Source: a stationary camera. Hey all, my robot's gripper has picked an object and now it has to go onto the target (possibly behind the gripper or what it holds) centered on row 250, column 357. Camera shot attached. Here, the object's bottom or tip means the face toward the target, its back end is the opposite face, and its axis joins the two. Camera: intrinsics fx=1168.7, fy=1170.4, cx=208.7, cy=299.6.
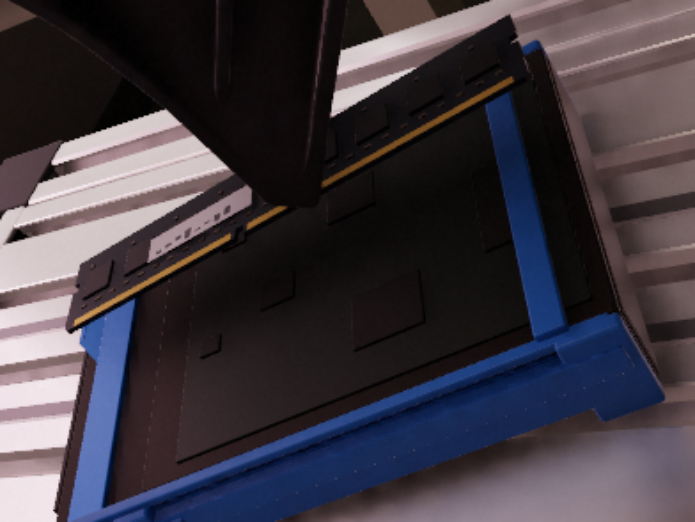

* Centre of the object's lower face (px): (280, 188)
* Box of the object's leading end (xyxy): [69, 21, 534, 338]
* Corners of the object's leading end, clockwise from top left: (85, 269), (514, 21), (534, 82), (69, 338)
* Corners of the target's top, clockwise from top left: (199, 208), (524, 45), (596, 312), (170, 479)
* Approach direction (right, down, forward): [0.56, 0.64, 0.53]
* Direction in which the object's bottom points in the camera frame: [0.59, 0.65, 0.48]
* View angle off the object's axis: 63 deg
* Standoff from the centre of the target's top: 1.92 cm
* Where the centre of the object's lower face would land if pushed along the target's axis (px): (319, 239)
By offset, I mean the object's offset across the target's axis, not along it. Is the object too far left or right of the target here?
left
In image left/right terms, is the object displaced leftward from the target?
Yes
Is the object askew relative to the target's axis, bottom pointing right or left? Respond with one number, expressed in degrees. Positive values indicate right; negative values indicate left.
1
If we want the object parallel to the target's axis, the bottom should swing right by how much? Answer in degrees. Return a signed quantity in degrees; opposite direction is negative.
-1
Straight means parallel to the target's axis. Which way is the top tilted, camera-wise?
Away from the camera.
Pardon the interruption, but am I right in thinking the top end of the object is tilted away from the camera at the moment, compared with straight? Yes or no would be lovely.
Yes
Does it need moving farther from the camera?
No.
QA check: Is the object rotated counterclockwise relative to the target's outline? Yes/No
Yes
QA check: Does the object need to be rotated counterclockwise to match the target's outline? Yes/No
No
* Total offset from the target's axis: 1.55 cm
